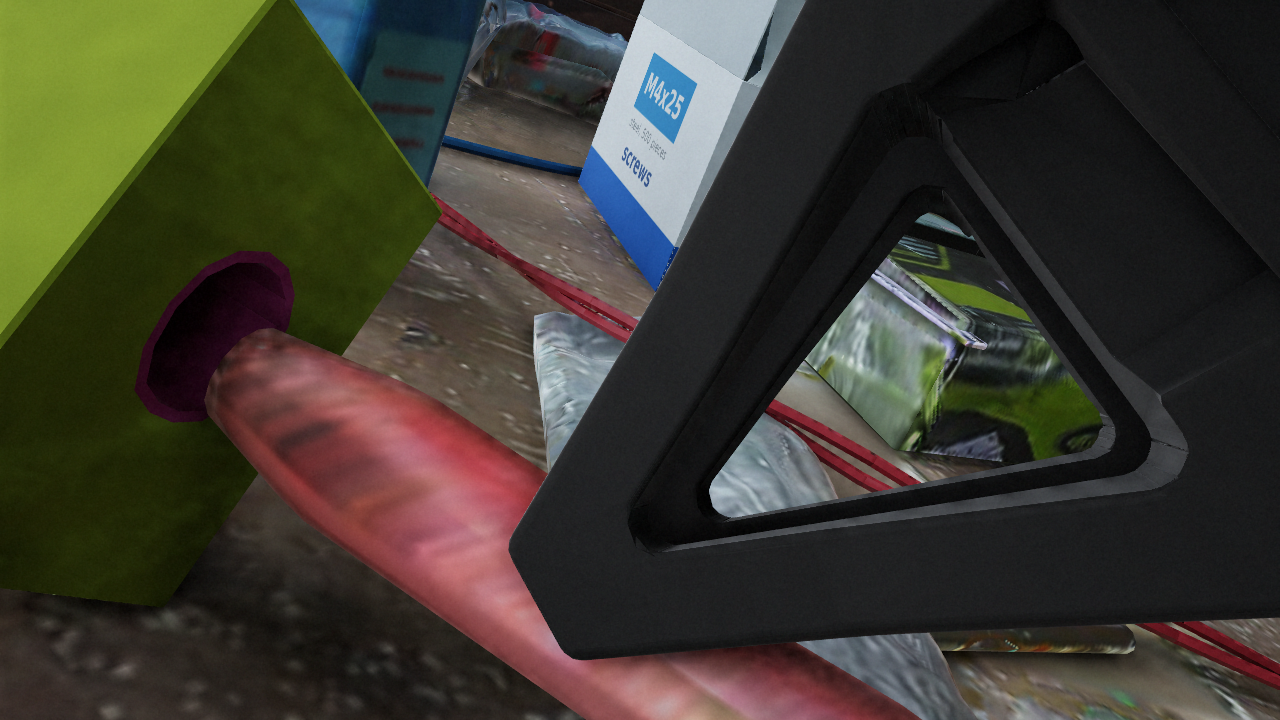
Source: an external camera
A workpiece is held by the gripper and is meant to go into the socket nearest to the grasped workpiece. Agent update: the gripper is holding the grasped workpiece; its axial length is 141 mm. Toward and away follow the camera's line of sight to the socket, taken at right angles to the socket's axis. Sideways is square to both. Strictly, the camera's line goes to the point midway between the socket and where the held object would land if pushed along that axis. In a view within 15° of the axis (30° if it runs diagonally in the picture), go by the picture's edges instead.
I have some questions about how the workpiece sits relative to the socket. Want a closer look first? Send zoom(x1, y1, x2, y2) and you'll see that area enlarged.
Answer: zoom(10, 60, 620, 670)
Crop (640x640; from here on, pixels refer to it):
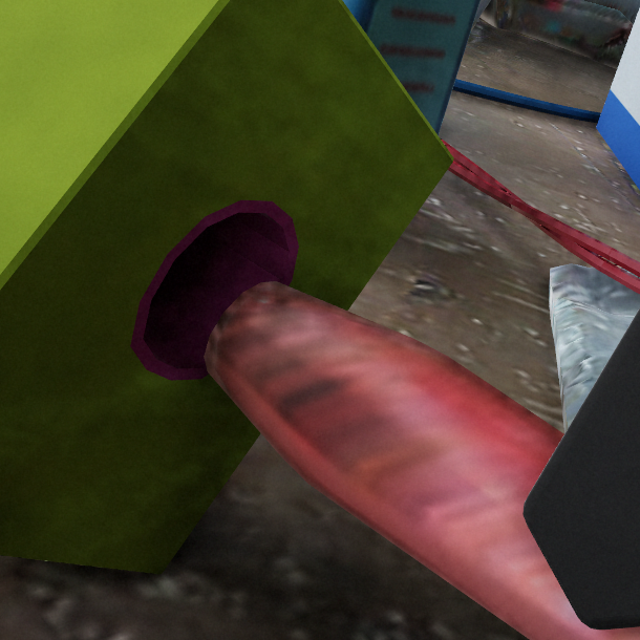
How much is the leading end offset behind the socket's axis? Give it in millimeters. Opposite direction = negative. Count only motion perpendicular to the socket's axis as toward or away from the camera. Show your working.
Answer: Leading end at [247, 329], socket at [221, 292]
Gap along the axis ≈ 5.3 mm
Pushed straight in, it lands at [216, 309]
Its miss has a component of 6.5 px away from the viewer
Scale that way ≈ 5.01 px/mm
Offset = 6.5 / 5.01 = 1.3 mm
Answer: 1.3
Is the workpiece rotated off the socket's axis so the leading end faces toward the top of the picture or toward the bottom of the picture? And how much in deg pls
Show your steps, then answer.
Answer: Leading end at [247, 329]
30 mm back along its center line: [436, 457]
If it were straight, that would be at [438, 452]
The difference has a component of 6.0 px toward the bottom of the picture
At about 8.89 px/mm, that's 6.0 / 8.89 = 0.7 mm
Its rear end leans asin(0.7 / 30) = 1° that way, so its leading end points toward the top of the picture
Answer: Up, 1°
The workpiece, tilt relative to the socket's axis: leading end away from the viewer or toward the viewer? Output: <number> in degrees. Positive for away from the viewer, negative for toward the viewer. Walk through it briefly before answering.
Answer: If it were straight, the workpiece would be seen about 56° from end-on
It's seen about 57° from end-on
Its rear end leans 57 - 56 = 1° away from the viewer, so its leading end points toward the viewer
Answer: -1
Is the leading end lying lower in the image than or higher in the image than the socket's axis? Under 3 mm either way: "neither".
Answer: neither
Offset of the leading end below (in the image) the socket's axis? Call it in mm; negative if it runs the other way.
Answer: 2.1
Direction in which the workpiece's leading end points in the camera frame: [-0.83, -0.49, 0.26]
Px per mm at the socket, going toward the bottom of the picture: 8.3
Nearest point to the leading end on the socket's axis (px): [252, 312]
